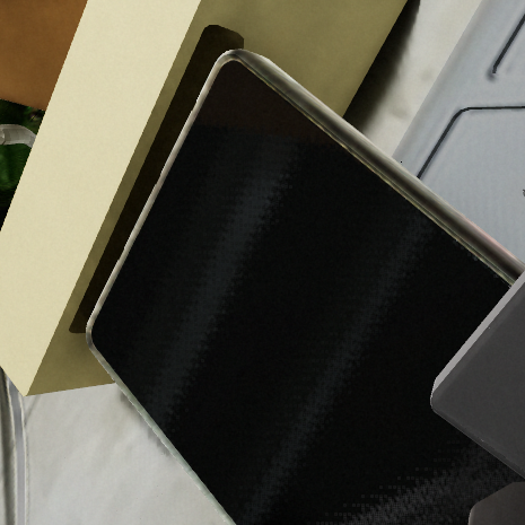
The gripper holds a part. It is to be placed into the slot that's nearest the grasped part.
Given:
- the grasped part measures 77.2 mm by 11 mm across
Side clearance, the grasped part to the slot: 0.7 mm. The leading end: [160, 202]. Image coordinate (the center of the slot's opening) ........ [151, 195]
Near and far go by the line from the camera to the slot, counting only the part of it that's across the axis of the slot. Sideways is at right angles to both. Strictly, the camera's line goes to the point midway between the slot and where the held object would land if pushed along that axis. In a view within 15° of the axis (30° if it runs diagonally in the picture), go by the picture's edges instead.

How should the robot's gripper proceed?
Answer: It's lined up and straight, so push it straight in.
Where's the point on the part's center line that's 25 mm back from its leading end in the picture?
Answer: [228, 272]
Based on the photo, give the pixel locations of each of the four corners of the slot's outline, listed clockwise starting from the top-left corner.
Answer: [207, 21], [249, 36], [108, 331], [66, 334]
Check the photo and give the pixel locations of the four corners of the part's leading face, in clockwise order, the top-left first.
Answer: [218, 44], [253, 57], [114, 329], [78, 331]
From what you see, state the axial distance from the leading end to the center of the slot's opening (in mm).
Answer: 3.3
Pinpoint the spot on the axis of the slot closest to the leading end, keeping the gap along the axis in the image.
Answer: [160, 203]
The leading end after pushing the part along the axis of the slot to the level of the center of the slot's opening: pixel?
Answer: [152, 194]
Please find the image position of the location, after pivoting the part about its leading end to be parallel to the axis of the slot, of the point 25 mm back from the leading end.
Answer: [229, 270]
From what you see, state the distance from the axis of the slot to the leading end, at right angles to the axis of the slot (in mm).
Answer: 0.2
